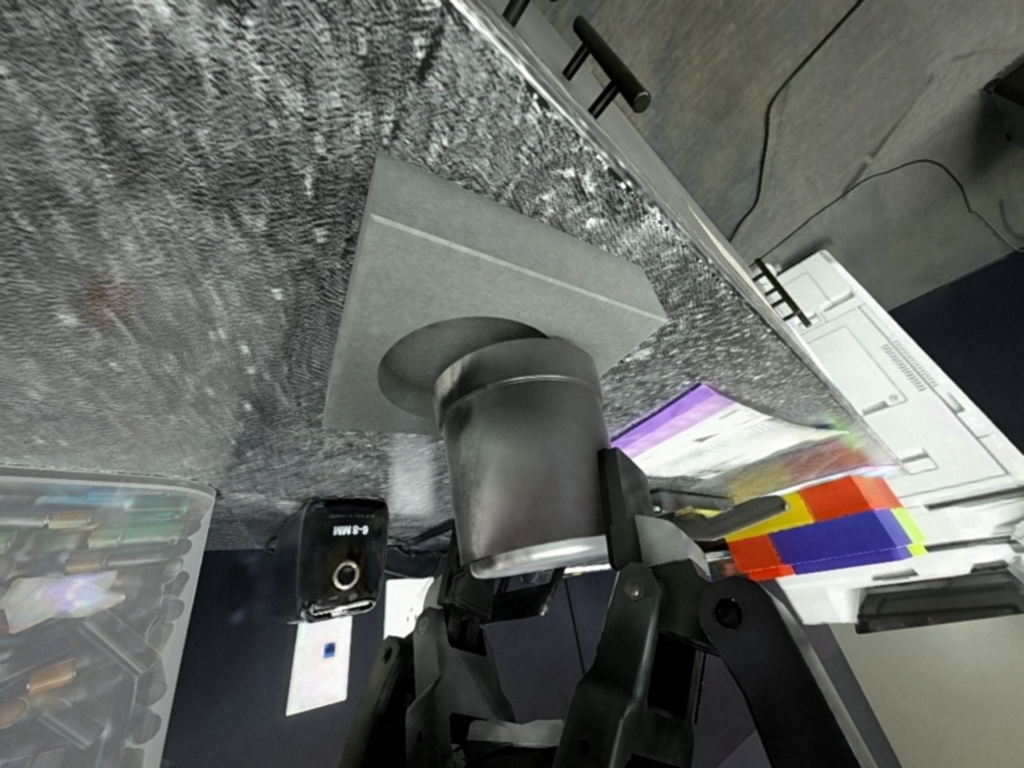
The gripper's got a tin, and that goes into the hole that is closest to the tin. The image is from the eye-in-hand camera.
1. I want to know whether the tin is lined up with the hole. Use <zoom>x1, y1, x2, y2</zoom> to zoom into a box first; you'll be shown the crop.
<zoom>300, 200, 750, 650</zoom>
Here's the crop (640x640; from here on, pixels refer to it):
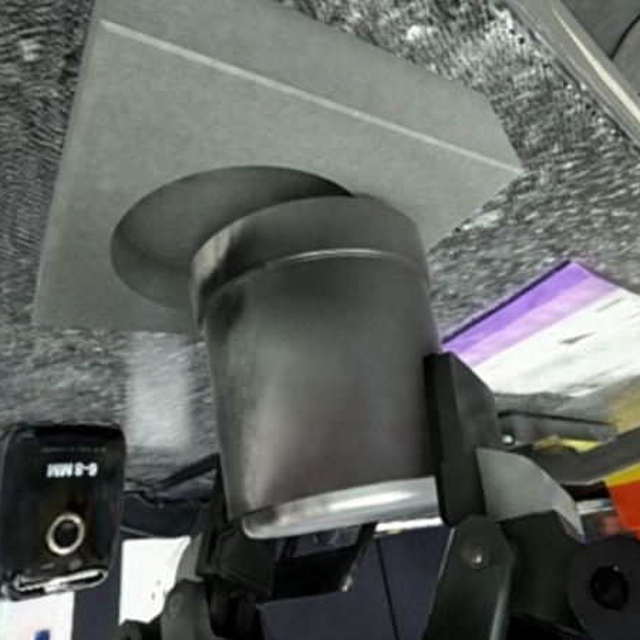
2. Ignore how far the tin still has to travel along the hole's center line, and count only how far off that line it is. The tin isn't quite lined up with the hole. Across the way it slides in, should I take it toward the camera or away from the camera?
toward
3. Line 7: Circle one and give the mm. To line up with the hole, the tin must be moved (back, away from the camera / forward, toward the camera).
Forward, toward the camera, 8.4 mm
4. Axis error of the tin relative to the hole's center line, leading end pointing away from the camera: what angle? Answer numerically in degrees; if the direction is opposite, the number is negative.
-1
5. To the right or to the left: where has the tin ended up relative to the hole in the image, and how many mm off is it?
To the right, 18.4 mm
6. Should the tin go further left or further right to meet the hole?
left
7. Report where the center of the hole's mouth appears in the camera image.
(245, 255)
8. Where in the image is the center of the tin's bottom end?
(306, 270)
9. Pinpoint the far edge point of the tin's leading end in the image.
(308, 318)
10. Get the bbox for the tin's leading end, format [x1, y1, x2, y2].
[188, 195, 422, 321]
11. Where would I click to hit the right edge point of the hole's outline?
(371, 237)
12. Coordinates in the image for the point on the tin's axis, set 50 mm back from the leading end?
(336, 428)
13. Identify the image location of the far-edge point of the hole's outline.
(258, 312)
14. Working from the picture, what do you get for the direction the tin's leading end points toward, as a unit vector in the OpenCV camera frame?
[-0.15, -0.85, 0.51]
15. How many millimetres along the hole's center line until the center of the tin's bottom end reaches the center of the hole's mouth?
3.3 mm
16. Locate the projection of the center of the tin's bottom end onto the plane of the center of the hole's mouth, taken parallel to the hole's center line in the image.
(304, 261)
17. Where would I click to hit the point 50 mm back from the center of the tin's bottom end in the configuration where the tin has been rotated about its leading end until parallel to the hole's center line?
(334, 427)
